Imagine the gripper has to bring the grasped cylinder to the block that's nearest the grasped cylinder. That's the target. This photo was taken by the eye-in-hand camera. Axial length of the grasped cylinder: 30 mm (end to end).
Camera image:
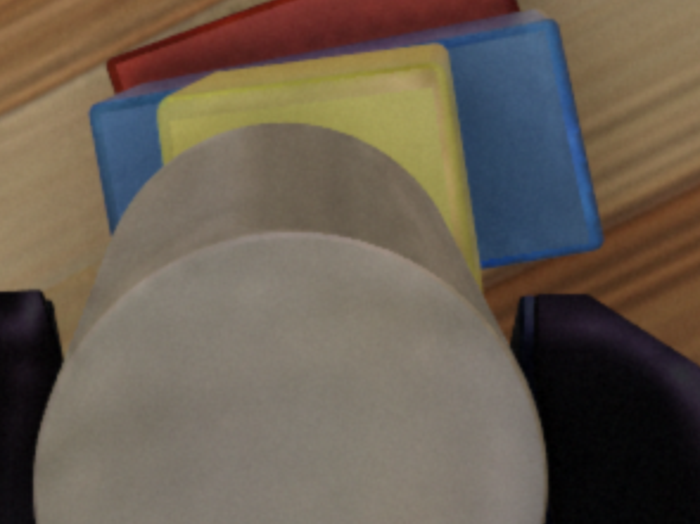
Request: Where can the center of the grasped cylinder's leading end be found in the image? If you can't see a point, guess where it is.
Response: [281, 302]

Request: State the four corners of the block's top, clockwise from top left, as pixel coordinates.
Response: [151, 102], [444, 64], [488, 356], [188, 386]

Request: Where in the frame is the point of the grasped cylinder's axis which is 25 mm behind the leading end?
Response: [289, 449]

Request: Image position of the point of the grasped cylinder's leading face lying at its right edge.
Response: [463, 299]

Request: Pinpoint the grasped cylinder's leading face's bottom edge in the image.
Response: [281, 483]

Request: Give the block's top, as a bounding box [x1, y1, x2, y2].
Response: [151, 64, 488, 386]

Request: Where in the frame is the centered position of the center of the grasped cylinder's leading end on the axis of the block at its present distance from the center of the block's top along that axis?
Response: [274, 306]

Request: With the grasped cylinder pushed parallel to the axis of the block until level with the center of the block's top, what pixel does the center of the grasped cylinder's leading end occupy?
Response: [321, 222]

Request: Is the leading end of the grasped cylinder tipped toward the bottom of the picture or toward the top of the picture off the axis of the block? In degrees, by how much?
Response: Up, 4 degrees

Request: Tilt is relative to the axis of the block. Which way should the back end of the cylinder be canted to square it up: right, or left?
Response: It should be canted left.

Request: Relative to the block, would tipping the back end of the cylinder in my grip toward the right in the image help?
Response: No
